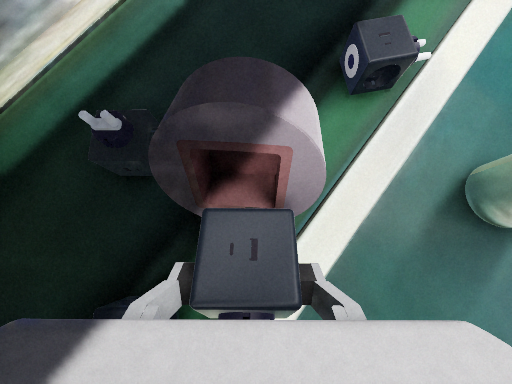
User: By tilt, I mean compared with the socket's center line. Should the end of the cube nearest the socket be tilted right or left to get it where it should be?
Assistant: right
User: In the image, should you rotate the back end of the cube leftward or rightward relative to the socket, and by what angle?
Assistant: Leftward, 5.1°
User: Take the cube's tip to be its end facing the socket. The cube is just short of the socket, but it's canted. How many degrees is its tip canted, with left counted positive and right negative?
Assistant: +5.1°
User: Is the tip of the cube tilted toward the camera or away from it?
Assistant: toward
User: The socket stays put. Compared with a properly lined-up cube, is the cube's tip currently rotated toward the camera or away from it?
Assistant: The tip is rotated 5.7° toward the camera.
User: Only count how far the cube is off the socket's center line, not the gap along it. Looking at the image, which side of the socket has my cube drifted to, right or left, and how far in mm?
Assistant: Right, 12.9 mm
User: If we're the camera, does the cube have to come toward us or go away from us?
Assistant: toward us
